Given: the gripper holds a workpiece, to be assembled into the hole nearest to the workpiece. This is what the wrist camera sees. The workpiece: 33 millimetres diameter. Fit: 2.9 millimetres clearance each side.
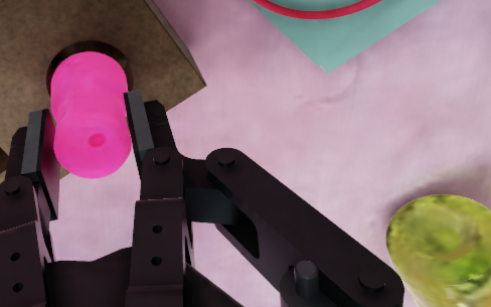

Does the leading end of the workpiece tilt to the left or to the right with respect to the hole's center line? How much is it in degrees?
1 degree left

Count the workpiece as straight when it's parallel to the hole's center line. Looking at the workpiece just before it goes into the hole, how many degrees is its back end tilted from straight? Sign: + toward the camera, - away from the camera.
-5°

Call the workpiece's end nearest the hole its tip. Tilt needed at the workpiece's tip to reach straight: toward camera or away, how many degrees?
Away, 5°

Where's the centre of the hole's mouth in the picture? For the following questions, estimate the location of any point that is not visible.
(90, 81)

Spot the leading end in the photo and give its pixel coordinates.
(88, 82)

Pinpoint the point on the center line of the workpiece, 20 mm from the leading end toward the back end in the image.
(90, 108)

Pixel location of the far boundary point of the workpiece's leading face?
(90, 113)

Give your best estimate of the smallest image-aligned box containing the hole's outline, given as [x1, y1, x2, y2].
[46, 40, 133, 119]

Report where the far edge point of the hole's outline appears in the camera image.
(91, 119)

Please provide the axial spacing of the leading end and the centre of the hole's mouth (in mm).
1.7

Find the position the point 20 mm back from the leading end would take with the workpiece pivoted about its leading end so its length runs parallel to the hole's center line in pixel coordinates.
(89, 105)

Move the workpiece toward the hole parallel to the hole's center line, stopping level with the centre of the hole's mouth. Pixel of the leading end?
(88, 81)
